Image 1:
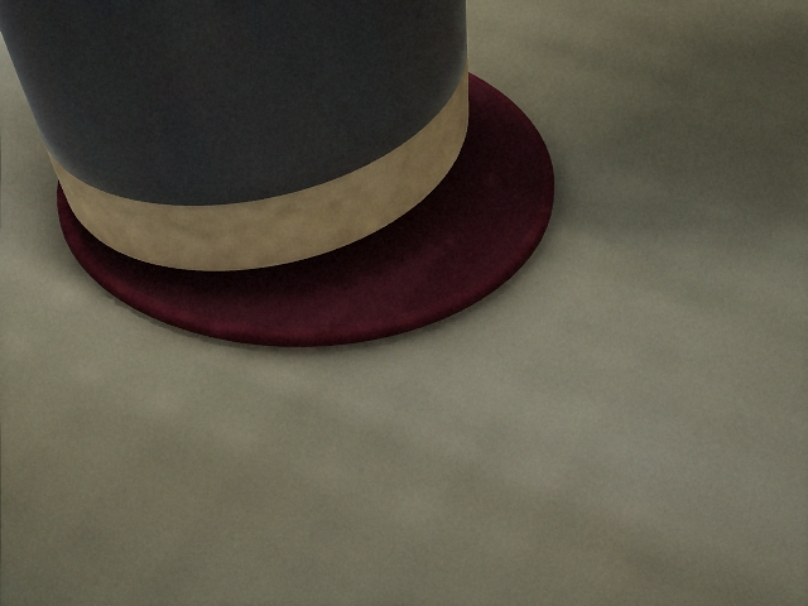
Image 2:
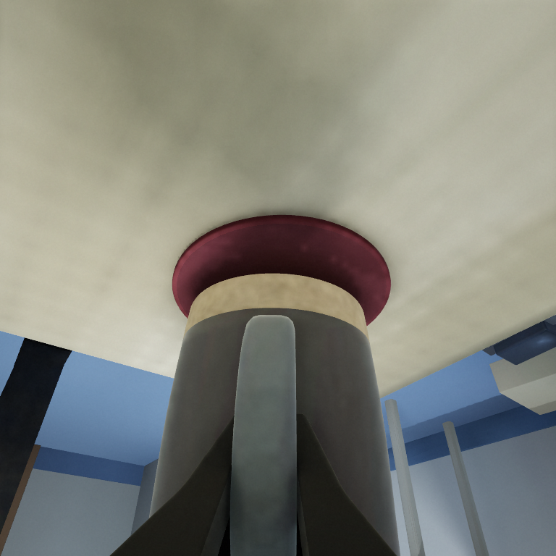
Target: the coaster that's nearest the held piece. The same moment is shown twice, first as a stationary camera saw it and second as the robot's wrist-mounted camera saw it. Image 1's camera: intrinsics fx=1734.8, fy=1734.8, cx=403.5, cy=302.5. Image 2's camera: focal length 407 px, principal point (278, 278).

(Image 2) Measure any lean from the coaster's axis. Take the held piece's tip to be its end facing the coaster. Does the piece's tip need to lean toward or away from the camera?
It needs to lean away from the camera.
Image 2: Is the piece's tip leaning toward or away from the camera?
It's leaning toward the camera.
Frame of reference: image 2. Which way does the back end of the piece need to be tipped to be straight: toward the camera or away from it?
The back end needs to be tipped toward the camera.
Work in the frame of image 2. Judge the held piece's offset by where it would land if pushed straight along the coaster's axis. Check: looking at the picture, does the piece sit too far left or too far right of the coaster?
Too far left
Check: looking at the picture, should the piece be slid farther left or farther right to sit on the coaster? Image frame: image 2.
Farther right
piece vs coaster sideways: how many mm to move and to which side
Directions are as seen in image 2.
1.7 mm, right
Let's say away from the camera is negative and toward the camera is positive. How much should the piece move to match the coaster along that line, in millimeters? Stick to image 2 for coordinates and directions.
+7.2 mm
